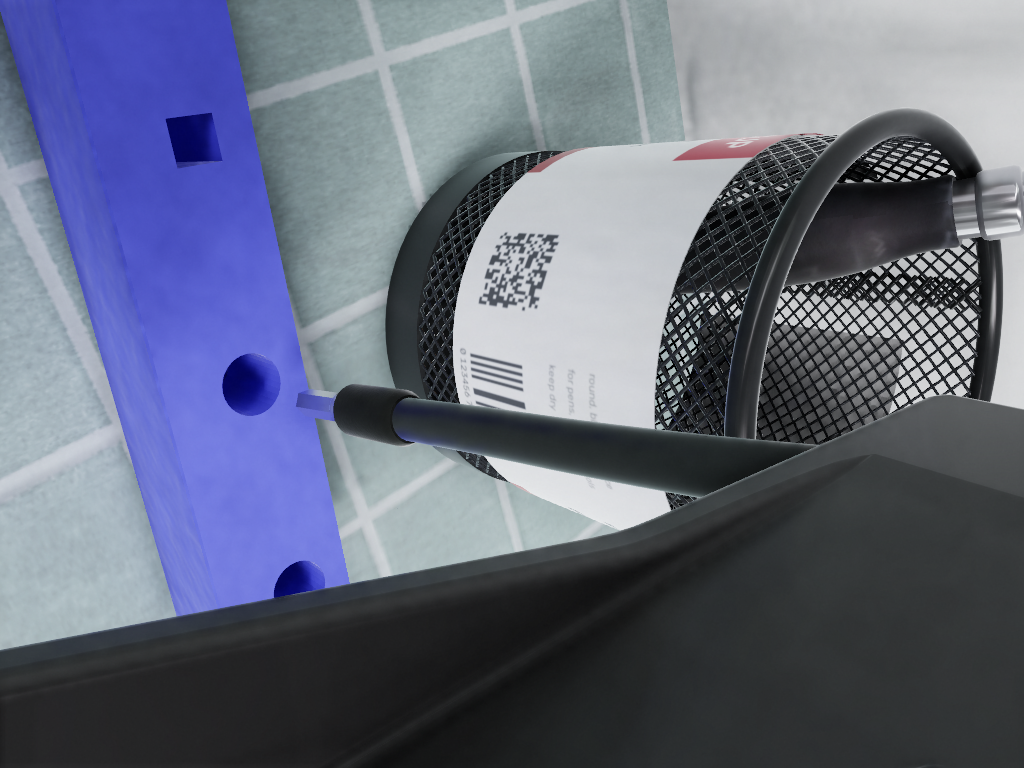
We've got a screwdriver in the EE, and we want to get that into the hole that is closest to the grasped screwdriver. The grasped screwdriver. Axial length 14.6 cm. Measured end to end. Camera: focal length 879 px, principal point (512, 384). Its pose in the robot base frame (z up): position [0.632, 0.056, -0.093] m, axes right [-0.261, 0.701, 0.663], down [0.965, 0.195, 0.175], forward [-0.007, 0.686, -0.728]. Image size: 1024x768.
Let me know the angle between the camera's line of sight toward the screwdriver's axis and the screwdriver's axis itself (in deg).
27 deg
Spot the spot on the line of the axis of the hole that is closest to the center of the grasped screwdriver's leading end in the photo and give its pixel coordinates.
(278, 395)
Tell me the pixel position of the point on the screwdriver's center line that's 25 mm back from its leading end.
(385, 413)
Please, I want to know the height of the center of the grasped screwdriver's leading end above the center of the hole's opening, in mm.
9 mm
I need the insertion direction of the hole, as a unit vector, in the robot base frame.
[0.00, 0.00, -1.00]
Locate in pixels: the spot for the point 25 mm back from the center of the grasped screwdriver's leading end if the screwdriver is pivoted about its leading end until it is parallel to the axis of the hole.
(390, 435)
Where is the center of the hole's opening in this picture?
(252, 384)
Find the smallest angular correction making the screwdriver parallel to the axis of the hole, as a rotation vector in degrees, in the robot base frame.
[-4, 7, 0]
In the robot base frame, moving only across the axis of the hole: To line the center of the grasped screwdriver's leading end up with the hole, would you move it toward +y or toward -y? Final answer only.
-y
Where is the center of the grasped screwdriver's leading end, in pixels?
(305, 402)
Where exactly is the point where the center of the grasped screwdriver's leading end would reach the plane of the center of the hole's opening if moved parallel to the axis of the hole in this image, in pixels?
(278, 391)
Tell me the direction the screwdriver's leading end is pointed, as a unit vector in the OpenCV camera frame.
[-0.64, -0.05, 0.77]
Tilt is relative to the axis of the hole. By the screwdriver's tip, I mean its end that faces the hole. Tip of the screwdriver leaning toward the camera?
No
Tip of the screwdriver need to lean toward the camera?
Yes
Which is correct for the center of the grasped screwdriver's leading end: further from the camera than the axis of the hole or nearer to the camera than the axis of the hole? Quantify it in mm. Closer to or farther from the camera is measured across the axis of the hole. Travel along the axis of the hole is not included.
further, 5 mm
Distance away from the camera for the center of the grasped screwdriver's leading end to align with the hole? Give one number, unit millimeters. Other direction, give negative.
-5
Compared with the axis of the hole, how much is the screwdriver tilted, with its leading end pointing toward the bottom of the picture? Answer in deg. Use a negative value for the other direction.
6
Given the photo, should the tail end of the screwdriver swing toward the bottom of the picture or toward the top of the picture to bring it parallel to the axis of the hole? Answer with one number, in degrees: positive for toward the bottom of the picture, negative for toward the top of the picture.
6
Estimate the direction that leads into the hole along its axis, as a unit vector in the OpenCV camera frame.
[-0.66, -0.17, 0.73]
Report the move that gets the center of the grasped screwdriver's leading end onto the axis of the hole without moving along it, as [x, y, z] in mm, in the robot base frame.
[-0.2, -5.1, 0.0]
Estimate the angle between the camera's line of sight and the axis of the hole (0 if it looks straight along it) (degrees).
28 deg
